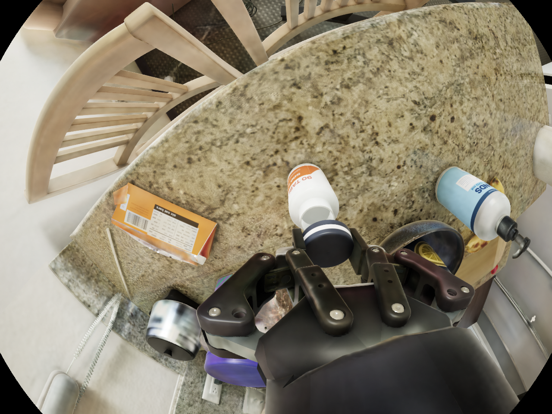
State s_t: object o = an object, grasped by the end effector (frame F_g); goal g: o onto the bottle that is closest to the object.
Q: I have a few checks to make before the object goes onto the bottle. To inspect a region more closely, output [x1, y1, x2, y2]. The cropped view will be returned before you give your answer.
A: [290, 170, 390, 270]
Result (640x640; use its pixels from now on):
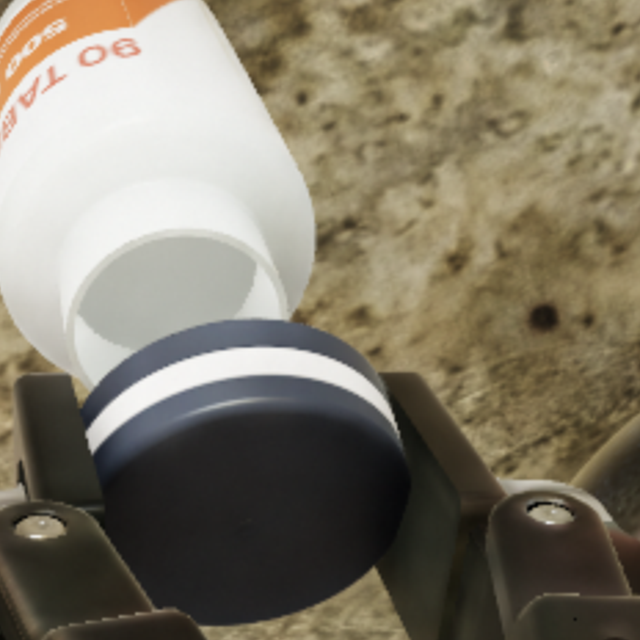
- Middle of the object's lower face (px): [230, 439]
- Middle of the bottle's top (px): [178, 328]
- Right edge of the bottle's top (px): [286, 297]
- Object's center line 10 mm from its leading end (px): [242, 500]
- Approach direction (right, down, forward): [0.03, -0.46, 0.89]
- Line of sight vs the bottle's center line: 32°
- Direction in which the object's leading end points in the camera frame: [0.03, -0.60, 0.80]
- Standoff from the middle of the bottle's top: 28.1 mm
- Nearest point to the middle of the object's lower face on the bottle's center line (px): [209, 446]
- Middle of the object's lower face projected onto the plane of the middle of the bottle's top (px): [196, 322]
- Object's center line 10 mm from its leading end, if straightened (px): [244, 489]

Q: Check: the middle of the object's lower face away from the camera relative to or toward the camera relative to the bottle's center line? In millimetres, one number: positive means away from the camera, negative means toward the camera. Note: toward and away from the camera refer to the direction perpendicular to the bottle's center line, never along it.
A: -0.2

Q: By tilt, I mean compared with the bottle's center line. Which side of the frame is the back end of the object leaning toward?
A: Left

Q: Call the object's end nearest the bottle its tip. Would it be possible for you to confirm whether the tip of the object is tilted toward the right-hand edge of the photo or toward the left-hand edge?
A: It is tilted toward the right-hand edge.

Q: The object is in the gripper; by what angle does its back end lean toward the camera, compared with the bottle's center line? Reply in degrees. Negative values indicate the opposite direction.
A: -9
